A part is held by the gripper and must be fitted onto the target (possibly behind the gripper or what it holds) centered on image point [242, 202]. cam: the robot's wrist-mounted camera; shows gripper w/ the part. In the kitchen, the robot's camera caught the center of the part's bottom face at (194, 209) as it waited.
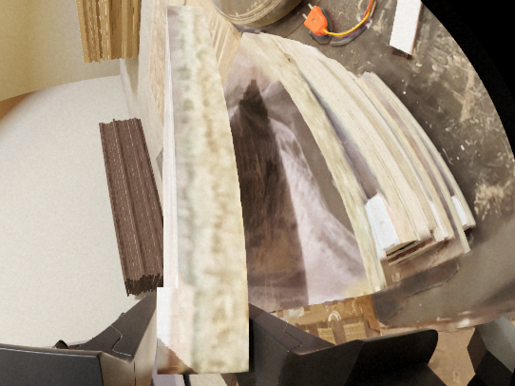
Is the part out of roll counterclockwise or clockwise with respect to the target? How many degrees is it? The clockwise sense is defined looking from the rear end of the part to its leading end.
clockwise, 1°

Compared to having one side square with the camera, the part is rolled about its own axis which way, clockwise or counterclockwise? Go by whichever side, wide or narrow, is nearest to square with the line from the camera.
counterclockwise

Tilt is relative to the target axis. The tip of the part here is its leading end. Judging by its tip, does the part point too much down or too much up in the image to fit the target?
down

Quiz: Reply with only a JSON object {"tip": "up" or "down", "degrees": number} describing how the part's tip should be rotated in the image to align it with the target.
{"tip": "up", "degrees": 9}

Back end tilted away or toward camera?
away

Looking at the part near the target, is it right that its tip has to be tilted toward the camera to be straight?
No

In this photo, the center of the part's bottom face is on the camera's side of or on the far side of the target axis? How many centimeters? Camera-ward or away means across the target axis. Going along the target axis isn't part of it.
camera's side, 2.23 cm

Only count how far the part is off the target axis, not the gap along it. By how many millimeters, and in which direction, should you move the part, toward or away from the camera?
22.3 mm away from the camera
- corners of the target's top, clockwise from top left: (244, 30), (371, 294), (228, 317), (191, 173)
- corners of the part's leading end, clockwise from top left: (201, 6), (248, 371), (183, 333), (180, 172)
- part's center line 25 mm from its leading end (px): (159, 209)
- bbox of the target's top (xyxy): [191, 30, 371, 317]
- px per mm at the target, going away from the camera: 0.5
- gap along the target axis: 4.97 cm
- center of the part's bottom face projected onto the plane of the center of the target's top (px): (254, 202)
